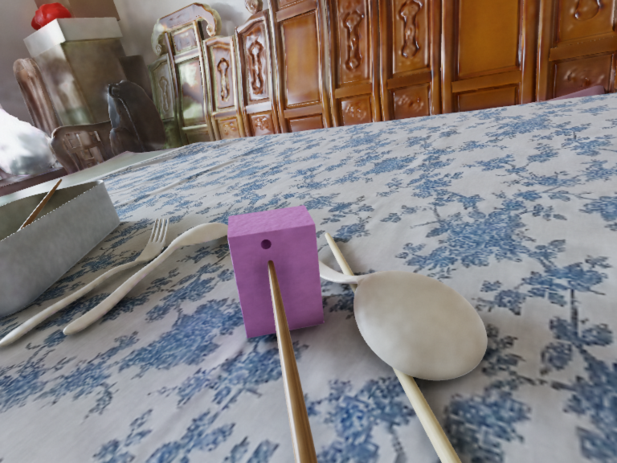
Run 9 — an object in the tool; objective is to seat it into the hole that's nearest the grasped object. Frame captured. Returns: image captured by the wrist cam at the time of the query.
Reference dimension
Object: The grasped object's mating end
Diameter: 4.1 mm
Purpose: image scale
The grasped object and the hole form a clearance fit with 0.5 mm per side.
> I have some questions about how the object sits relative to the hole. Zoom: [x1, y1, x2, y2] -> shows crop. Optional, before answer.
[220, 210, 320, 310]
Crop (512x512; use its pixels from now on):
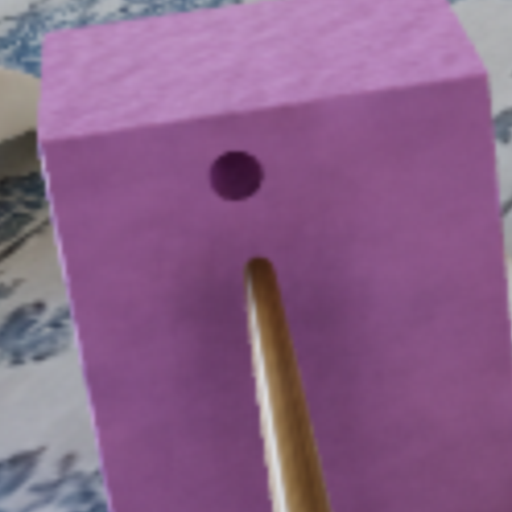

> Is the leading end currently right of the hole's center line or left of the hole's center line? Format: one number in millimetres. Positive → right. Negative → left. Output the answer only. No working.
0.4

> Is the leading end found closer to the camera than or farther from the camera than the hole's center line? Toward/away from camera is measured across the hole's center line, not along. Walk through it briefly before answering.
Leading end at (257, 266), hole at (236, 176)
Gap along the axis ≈ 2.9 mm
Pushed straight in, it lands at (255, 253)
Its miss has a component of 79.3 px farther from the camera
Scale that way ≈ 9.44 px/mm
Offset = 79.3 / 9.44 = 8.4 mm
Answer: Farther

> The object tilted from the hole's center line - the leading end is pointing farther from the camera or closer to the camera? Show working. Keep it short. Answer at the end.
If it were straight, the object would be seen about 26° from end-on
It's seen about 35° from end-on
Its tail end leans 35 - 26 = 9° farther from the camera, so its leading end points closer to the camera
Answer: Closer

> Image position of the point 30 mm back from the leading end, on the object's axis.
(295, 473)

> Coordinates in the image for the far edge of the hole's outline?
(240, 200)

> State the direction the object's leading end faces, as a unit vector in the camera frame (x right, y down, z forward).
[-0.19, -0.50, 0.85]

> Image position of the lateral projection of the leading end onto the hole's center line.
(238, 188)

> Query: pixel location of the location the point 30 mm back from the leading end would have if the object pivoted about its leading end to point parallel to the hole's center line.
(288, 428)
